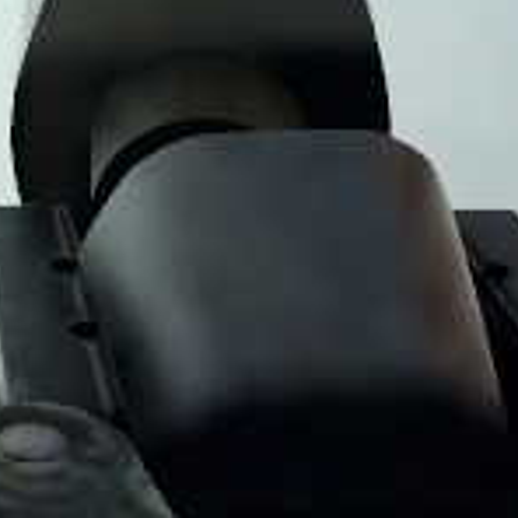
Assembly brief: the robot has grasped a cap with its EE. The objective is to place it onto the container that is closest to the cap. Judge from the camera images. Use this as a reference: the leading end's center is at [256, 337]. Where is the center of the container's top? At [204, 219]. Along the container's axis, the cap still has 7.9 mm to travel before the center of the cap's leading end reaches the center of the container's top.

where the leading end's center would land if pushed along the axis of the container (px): [249, 280]
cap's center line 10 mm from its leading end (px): [279, 445]
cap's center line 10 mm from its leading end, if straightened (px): [265, 417]

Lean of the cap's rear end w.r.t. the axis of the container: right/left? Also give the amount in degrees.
5° right

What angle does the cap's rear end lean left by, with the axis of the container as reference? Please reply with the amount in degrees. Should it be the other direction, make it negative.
-5

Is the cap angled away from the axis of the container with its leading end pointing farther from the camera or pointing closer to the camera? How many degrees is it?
17° closer

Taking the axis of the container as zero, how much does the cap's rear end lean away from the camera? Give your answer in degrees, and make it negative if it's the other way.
+17

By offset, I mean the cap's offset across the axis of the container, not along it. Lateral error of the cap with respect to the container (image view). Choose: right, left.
Right

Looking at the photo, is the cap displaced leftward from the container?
No

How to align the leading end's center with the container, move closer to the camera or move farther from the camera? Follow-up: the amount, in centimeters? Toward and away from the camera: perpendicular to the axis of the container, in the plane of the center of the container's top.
0.60 cm closer
